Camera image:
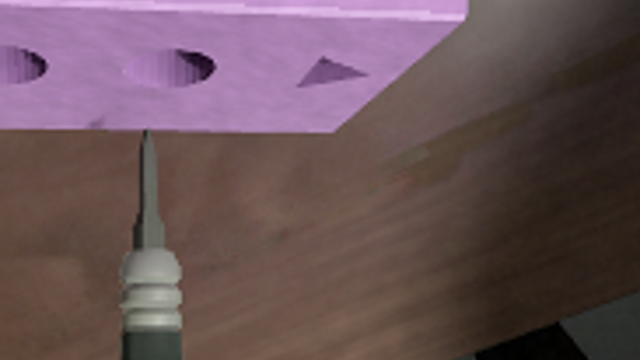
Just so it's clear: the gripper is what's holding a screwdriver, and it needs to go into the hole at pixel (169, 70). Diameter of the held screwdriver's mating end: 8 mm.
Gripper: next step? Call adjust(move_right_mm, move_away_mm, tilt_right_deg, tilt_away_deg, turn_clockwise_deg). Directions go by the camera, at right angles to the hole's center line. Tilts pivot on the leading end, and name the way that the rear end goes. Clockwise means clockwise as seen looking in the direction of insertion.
adjust(2.9, -7.0, 1, 0, 0)
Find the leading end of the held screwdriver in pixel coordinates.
[147, 129]
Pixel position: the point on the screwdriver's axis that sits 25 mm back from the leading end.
[150, 332]
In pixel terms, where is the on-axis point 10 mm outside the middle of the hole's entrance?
[171, 161]
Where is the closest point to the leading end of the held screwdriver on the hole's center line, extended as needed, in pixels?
[170, 108]
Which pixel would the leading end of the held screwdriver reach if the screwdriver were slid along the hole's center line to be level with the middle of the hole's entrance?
[145, 94]
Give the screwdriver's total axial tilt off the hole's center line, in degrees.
1°
